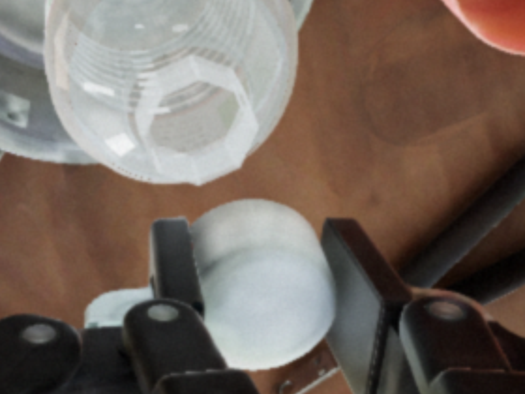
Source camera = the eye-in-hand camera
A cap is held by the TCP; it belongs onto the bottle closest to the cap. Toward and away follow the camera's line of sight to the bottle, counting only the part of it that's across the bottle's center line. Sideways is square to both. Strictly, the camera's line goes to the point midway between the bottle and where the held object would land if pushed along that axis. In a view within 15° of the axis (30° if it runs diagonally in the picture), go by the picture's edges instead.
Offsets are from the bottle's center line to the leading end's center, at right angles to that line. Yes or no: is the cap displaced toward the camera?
No
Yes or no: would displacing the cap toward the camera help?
Yes
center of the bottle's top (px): [199, 131]
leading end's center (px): [246, 264]
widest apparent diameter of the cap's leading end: 149 px
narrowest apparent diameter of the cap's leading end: 123 px
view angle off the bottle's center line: 23°
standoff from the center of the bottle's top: 16.7 mm
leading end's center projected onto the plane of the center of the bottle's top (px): [231, 225]
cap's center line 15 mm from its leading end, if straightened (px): [261, 304]
